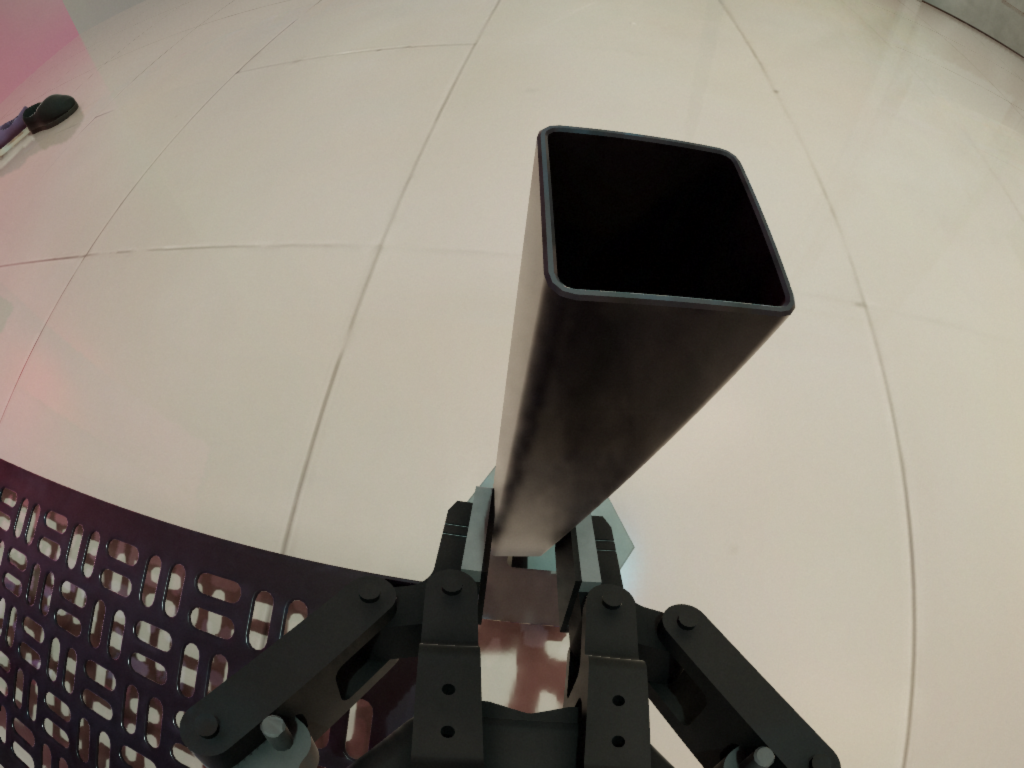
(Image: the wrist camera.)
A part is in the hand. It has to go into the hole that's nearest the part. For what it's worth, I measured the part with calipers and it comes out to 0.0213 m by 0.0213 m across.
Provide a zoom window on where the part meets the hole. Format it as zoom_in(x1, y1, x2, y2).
zoom_in(430, 450, 590, 610)
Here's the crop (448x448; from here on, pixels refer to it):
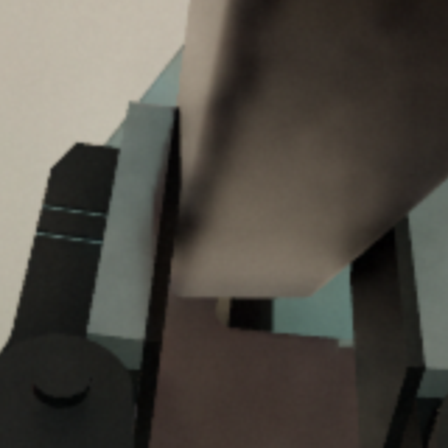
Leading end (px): [243, 224]
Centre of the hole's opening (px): [305, 254]
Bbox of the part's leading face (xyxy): [167, 150, 319, 298]
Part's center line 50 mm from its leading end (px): [278, 152]
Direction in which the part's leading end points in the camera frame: [-0.07, 0.43, 0.90]
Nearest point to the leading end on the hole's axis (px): [306, 226]
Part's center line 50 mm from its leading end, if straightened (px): [226, 133]
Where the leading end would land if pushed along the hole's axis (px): [248, 252]
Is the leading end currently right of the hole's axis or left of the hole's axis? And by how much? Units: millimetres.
Left, 8.9 mm
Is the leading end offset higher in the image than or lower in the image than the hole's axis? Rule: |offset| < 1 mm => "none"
none
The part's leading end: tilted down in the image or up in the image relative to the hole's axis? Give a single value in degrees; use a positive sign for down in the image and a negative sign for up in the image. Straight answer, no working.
-2
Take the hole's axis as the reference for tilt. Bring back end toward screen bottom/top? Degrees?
Toward screen top, 2°
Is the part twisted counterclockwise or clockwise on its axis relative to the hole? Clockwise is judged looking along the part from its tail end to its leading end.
Counterclockwise
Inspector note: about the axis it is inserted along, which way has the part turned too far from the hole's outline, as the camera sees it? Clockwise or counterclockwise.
counterclockwise
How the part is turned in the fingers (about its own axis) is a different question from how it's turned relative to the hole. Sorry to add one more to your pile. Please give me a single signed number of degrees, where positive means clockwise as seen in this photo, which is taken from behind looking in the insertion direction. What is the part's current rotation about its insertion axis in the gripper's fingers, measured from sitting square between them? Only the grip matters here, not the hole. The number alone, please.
-6
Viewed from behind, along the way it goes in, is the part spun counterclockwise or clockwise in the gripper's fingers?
counterclockwise
